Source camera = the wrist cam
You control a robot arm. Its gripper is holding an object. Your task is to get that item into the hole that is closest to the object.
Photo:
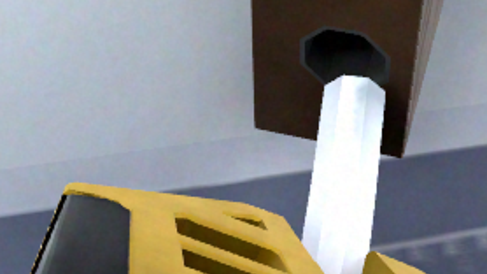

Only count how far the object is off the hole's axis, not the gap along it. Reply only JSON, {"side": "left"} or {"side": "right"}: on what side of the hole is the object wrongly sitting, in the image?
{"side": "right"}

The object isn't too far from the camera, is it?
Yes, it is.

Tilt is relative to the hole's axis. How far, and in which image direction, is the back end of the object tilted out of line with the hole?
6° to the right

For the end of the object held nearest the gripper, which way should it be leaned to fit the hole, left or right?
left

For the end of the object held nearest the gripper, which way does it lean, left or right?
right
